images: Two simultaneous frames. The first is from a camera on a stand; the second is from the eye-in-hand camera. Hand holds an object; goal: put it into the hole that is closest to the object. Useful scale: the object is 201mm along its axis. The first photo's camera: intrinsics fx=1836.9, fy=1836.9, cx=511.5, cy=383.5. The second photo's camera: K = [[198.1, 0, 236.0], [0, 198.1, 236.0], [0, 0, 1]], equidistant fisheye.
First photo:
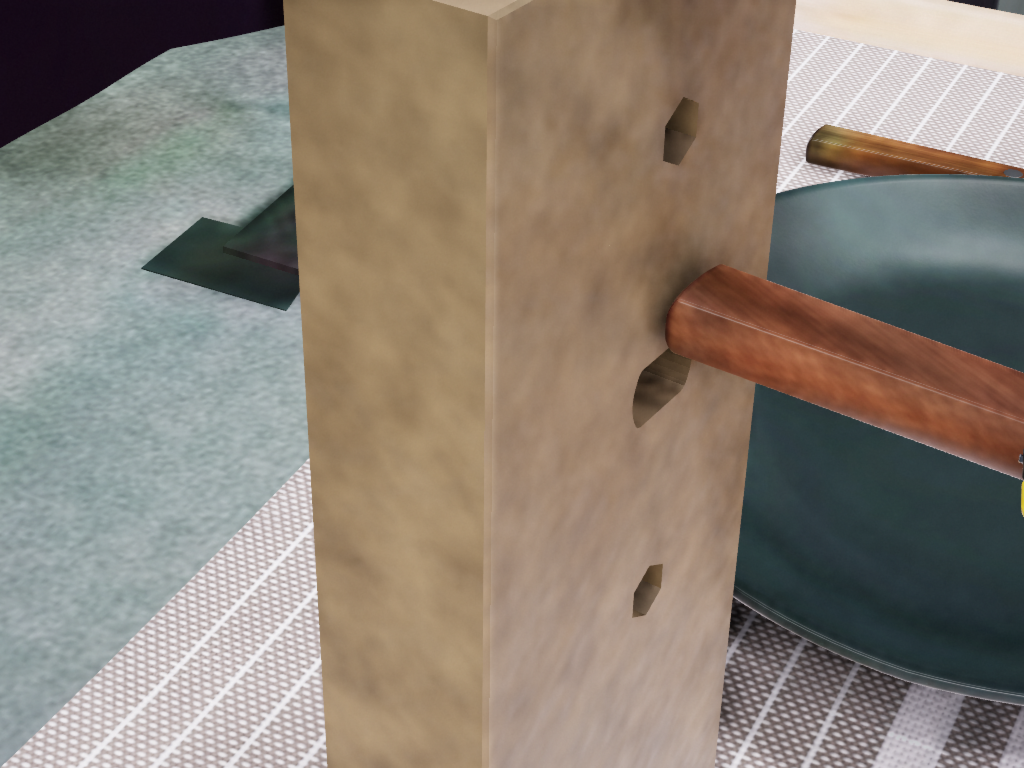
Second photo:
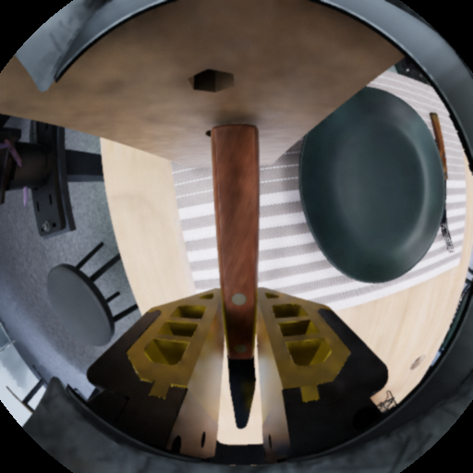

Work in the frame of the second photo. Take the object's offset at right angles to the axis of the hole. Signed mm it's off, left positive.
-3 mm

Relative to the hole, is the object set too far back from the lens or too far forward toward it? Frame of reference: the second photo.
Too far forward toward the lens, 12 mm.
